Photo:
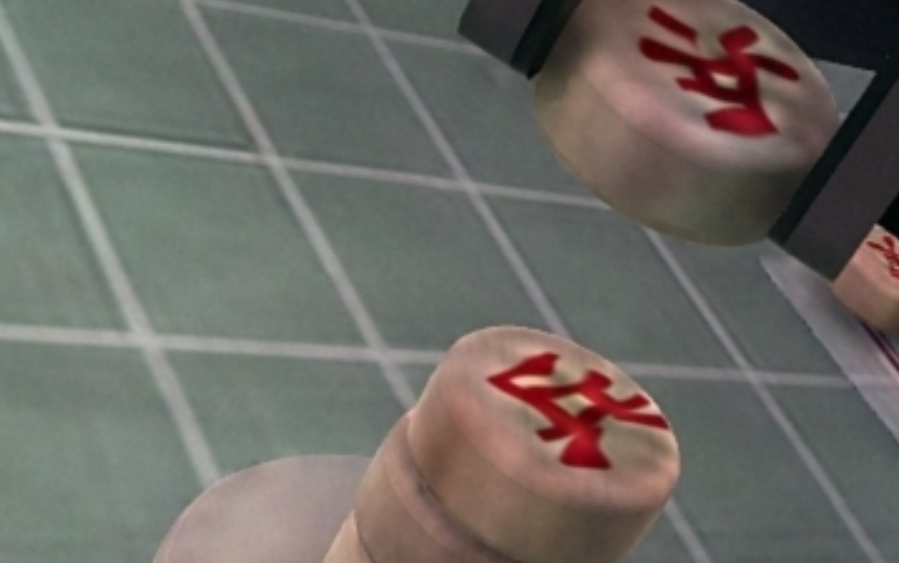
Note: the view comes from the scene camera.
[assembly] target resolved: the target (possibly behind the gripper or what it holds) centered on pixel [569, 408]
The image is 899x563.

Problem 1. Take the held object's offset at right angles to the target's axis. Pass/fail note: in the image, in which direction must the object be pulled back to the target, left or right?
Right

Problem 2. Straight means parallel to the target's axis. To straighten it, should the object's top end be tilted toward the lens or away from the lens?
Away from the lens, 8 degrees.

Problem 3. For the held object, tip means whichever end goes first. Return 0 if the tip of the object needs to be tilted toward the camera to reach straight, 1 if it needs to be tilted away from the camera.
0

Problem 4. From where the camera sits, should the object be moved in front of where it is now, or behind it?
behind
